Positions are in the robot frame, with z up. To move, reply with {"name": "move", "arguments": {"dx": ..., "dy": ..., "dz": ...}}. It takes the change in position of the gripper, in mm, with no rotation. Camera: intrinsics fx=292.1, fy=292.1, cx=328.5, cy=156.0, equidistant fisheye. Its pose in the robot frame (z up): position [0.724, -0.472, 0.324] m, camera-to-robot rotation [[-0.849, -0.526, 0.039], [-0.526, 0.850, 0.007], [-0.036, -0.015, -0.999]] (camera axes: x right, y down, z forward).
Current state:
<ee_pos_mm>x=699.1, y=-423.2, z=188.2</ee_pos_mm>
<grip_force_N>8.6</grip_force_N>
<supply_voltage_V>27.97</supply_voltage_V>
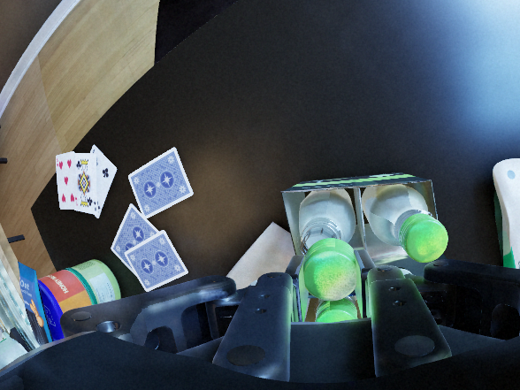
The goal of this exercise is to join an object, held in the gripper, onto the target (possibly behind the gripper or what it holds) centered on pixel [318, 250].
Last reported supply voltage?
27.97 V

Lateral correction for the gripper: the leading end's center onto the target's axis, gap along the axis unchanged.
{"name": "move", "arguments": {"dx": 6.8, "dy": 3.0, "dz": 0.0}}

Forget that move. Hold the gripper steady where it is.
{"name": "move", "arguments": {"dx": 0.0, "dy": 0.0, "dz": 0.0}}
